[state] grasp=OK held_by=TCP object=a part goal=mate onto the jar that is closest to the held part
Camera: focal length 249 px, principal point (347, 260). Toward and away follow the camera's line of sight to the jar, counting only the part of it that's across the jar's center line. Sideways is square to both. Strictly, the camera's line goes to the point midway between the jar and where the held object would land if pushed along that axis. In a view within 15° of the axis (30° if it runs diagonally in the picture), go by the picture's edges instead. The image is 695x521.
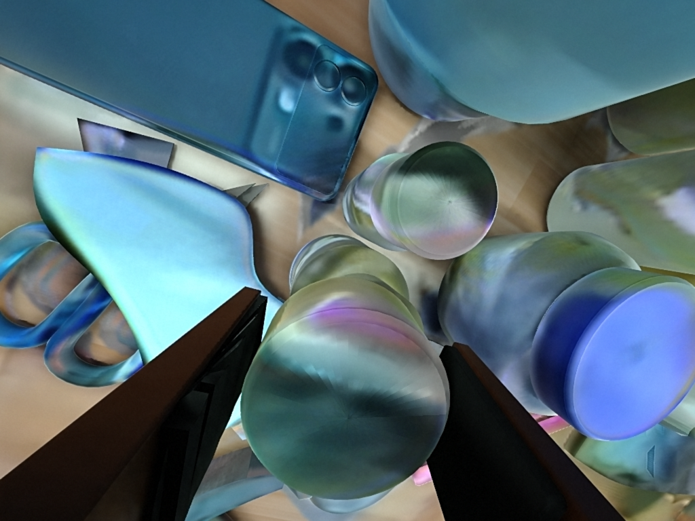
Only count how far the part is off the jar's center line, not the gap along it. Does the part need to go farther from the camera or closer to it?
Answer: Farther from the camera, by 5 mm.
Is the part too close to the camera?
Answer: Yes.
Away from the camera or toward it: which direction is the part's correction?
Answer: Away from the camera.
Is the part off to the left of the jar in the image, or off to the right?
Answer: It's off to the left.
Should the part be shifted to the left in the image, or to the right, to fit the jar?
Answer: It should be shifted to the right.
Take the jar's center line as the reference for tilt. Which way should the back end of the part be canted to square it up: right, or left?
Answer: It should be canted right.
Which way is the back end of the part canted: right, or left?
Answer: It's canted left.
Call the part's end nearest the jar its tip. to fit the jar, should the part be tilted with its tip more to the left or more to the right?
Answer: left
